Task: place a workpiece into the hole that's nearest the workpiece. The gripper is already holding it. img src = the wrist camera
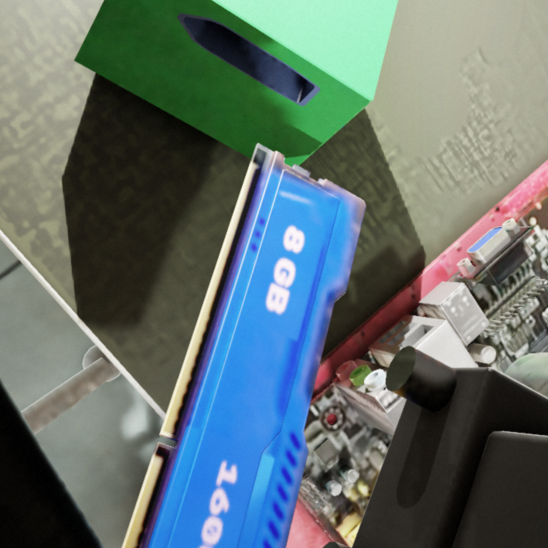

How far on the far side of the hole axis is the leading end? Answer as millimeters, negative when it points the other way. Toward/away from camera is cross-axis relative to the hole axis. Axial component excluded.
8.8

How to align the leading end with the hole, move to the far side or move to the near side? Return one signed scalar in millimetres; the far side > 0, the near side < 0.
-8.8

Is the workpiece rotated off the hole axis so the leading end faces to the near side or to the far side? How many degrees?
0.2° to the near side

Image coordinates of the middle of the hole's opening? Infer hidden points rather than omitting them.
(248,58)

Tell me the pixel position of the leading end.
(310,174)

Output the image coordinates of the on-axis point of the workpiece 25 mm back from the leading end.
(288,254)

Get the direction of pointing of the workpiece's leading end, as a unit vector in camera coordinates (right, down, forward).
[0.19, -0.86, 0.48]

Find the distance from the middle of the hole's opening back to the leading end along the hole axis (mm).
22.3

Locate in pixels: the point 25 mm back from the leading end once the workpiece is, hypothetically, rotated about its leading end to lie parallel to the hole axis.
(288,254)

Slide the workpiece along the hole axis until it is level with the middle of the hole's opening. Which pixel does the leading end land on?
(328,111)

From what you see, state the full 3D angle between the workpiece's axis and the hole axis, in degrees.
0.2
